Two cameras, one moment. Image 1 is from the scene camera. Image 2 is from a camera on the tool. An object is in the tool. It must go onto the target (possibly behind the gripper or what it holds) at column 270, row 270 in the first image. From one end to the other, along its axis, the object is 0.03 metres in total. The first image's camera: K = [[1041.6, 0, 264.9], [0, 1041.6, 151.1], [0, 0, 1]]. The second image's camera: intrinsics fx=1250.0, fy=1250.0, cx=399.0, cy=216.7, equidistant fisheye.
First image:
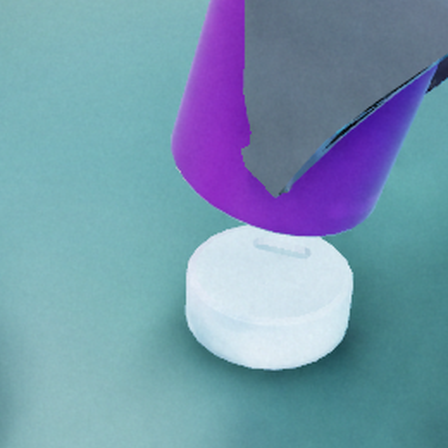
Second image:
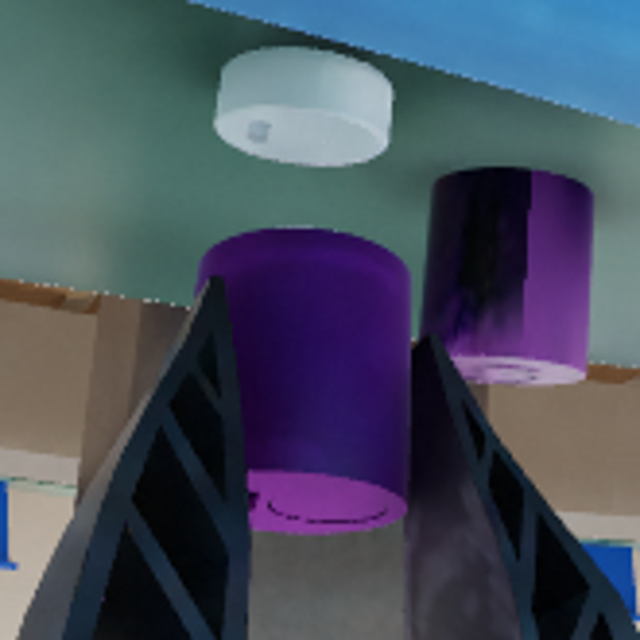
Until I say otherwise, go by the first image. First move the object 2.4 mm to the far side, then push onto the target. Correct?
Not yet. Tilt the object's tail end 13° left and 4° to the far side, pivoting on its leading end. Then make that move, and slide it straight on.
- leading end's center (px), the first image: (275, 165)
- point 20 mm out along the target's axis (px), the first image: (280, 145)
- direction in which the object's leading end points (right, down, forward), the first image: [-0.28, 0.78, 0.56]
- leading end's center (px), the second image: (304, 276)
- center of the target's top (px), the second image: (300, 138)
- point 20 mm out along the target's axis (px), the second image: (284, 286)
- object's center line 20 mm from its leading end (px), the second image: (296, 425)
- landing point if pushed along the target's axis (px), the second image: (319, 140)
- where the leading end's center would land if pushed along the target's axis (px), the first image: (266, 280)
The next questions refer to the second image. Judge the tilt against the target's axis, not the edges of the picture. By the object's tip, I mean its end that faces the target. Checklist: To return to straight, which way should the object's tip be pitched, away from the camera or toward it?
The tip should be pitched 13° toward the camera.
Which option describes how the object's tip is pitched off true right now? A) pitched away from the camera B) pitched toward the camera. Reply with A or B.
A
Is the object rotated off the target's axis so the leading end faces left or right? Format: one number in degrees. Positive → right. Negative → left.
-2
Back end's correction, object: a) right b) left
b
